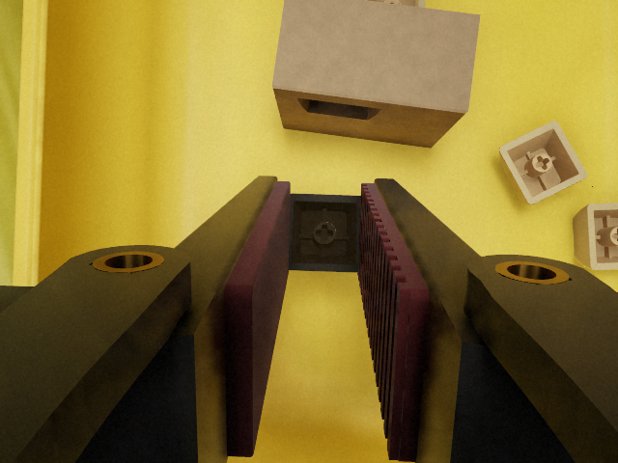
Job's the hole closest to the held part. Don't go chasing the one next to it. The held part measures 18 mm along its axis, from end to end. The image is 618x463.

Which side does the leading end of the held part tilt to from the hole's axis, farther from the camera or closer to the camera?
Farther

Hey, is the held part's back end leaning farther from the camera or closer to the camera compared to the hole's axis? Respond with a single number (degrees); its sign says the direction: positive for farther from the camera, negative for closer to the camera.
-11
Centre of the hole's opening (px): x=338, y=110
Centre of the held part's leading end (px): x=325, y=199
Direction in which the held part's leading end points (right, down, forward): [0.03, -0.97, 0.24]
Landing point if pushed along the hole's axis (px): x=337, y=110
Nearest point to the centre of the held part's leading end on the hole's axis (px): x=326, y=199
